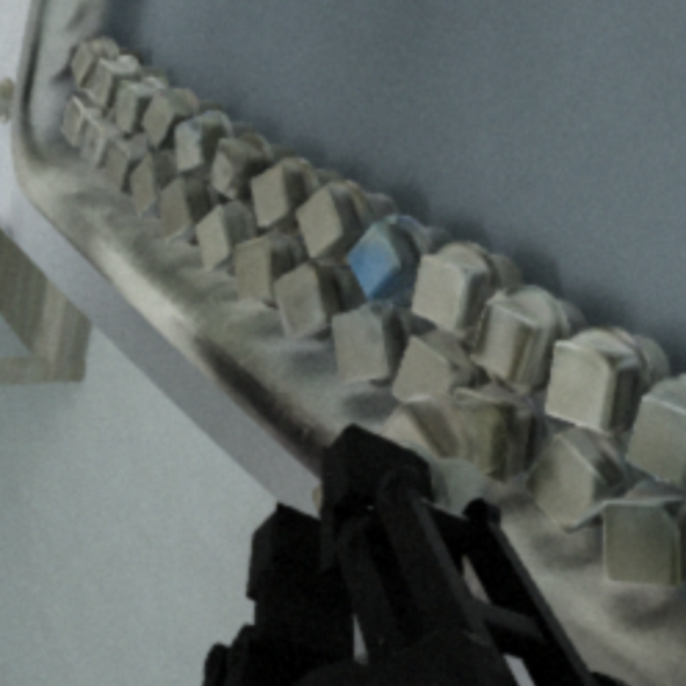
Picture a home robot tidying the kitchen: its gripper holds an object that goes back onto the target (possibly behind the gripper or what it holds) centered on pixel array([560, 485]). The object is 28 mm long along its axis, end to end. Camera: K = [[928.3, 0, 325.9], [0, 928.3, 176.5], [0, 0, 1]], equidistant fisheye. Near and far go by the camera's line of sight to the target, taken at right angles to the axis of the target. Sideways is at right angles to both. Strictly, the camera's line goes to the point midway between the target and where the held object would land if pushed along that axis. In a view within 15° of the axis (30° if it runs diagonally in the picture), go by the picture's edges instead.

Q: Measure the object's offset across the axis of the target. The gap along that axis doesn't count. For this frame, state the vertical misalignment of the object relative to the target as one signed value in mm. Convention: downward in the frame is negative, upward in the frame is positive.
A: +2.3 mm

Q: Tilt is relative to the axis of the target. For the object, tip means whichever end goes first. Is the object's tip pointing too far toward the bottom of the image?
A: Yes

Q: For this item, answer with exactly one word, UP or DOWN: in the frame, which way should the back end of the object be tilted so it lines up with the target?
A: DOWN

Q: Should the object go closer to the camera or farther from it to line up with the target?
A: Farther

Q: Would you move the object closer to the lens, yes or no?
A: No
